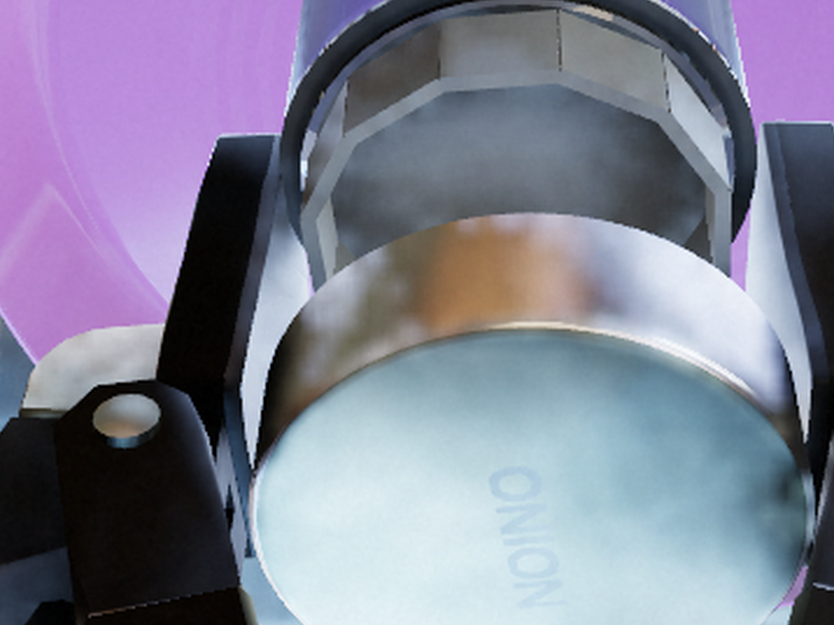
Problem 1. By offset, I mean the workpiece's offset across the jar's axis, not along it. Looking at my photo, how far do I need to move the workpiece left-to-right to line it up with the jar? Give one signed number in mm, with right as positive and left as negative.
-0.7 mm
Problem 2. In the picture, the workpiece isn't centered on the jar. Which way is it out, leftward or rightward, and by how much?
Rightward, 0.7 mm
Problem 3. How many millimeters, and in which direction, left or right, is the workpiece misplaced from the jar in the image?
0.7 mm, right
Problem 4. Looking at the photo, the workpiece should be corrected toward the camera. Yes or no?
Yes
